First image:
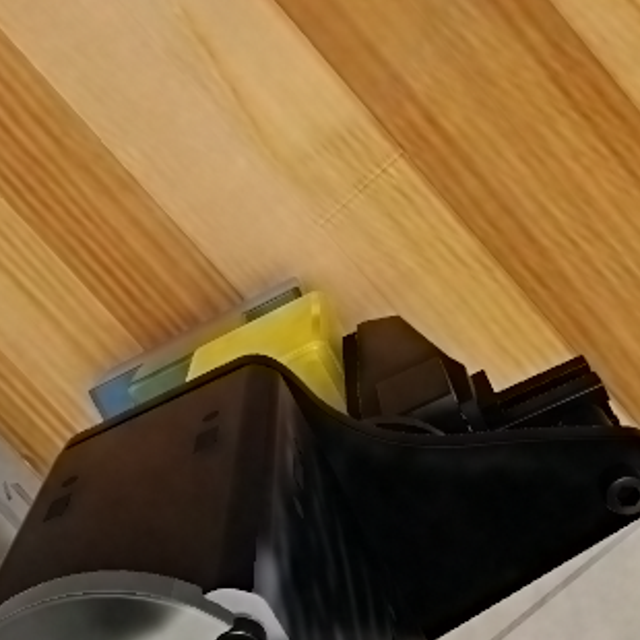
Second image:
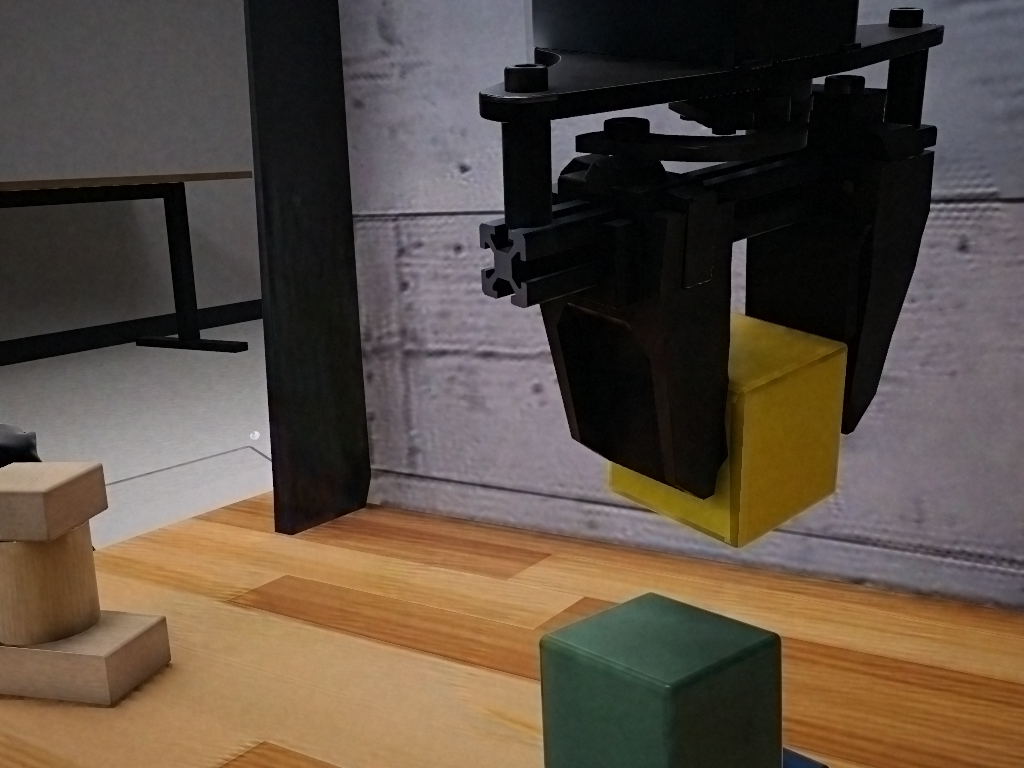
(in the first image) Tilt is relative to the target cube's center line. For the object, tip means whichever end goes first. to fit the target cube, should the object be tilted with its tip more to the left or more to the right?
left
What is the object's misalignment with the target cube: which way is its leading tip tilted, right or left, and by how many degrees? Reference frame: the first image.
Right, 2 degrees
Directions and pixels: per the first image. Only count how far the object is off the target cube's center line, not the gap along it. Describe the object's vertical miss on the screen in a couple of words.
Too far up
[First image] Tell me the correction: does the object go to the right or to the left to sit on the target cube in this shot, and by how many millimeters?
To the left, 17.2 millimeters
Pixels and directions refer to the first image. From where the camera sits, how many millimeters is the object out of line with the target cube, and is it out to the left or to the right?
17.2 mm, to the right
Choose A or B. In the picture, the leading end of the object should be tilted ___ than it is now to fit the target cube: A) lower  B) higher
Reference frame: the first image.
A
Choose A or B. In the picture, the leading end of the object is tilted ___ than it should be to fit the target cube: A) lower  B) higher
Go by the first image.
B
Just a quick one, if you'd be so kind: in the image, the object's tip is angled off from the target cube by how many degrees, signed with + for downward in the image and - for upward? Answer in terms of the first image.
-12°
